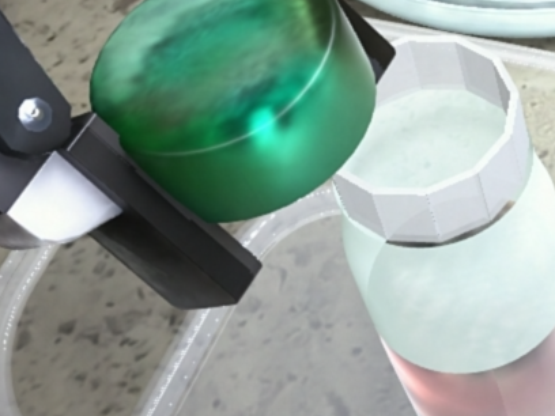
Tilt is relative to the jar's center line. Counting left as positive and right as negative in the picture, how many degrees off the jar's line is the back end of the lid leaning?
6°
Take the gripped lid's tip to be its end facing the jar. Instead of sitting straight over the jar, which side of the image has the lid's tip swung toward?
Right
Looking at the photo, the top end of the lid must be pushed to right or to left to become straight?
right
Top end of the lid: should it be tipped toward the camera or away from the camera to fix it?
toward
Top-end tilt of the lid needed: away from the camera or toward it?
The top end needs tilting 5° toward the camera.
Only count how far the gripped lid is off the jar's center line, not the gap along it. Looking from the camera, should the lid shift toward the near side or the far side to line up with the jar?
Far side
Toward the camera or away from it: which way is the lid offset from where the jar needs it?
Toward
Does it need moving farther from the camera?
Yes.
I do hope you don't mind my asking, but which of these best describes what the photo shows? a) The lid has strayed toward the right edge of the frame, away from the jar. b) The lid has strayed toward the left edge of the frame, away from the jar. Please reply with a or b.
b
